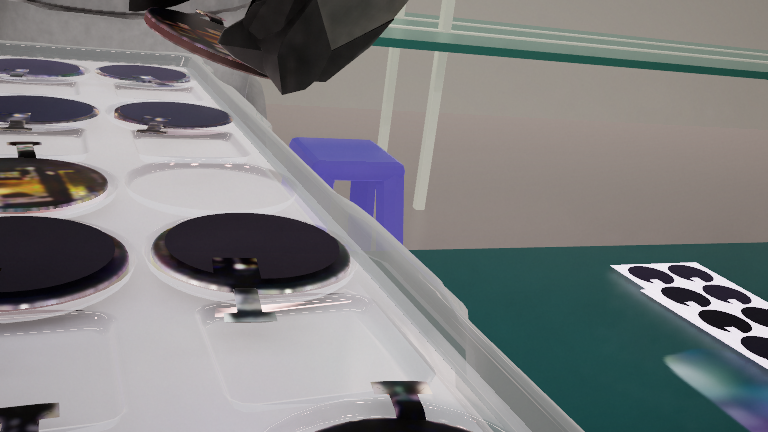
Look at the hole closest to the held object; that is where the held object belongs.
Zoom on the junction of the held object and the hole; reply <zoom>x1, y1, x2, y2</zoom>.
<zoom>30, 0, 310, 280</zoom>
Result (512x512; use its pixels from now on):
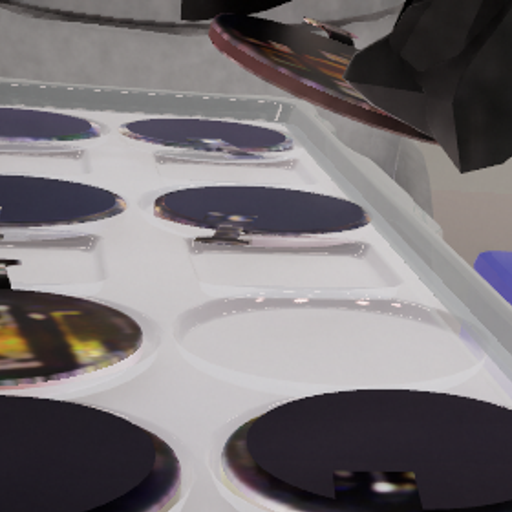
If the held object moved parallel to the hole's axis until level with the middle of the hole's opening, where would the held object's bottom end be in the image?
(338, 309)
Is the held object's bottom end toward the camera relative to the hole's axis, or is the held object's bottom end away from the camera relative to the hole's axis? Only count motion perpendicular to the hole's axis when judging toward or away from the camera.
away
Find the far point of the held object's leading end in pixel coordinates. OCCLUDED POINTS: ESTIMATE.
(353, 65)
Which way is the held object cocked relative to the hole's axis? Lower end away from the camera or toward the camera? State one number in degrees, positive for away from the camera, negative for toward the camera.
+3
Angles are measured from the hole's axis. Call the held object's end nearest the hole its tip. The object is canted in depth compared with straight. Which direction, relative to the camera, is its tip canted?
Away from the camera
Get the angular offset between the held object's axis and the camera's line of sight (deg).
80°
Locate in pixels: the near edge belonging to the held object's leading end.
(346, 118)
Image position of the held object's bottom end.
(349, 89)
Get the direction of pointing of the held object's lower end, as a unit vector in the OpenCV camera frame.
[-0.40, 0.87, 0.30]
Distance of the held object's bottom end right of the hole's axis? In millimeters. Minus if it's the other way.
+0.4
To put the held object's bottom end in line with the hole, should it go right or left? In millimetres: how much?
left, 0.4 mm
